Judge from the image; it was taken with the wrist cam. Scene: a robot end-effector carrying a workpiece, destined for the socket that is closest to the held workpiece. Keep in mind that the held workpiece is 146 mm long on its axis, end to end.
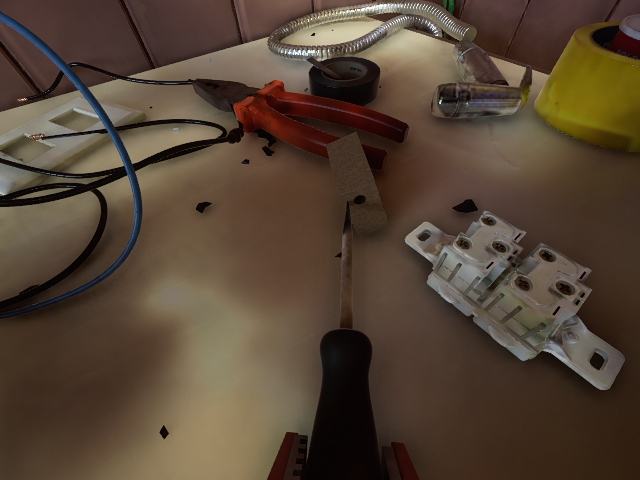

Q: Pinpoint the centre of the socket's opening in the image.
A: x=359, y=199
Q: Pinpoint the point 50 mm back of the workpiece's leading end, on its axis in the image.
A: x=346, y=299
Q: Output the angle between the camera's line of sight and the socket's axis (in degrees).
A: 47°
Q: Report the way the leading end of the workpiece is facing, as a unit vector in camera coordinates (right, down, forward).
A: [0.07, -0.81, 0.58]
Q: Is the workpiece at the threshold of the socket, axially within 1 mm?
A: yes
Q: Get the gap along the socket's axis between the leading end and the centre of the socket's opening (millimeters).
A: 0.7 mm
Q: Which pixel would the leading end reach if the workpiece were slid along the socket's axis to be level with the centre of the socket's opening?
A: x=347, y=202
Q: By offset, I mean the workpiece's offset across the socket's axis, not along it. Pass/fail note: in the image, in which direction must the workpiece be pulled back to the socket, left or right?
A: Right
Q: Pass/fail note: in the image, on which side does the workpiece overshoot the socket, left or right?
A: Left
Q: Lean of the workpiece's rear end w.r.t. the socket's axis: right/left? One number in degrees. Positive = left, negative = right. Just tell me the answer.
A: 12
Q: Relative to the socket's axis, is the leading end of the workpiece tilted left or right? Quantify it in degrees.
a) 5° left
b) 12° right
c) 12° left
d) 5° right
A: b
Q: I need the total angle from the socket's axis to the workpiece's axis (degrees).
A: 12°
